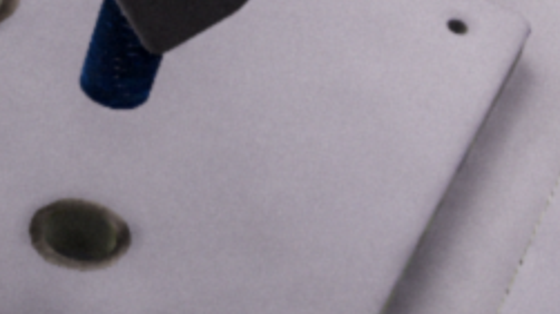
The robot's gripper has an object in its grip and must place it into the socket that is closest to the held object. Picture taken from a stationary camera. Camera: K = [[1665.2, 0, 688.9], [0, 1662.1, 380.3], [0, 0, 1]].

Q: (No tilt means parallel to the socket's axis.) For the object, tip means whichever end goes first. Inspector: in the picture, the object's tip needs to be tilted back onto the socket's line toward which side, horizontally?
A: Right

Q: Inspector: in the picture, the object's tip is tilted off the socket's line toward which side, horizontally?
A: Left

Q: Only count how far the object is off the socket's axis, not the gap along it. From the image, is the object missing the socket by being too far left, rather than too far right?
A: No

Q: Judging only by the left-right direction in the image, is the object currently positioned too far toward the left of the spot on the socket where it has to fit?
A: No

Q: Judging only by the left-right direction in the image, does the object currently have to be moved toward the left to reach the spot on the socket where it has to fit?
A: Yes

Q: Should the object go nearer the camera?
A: No
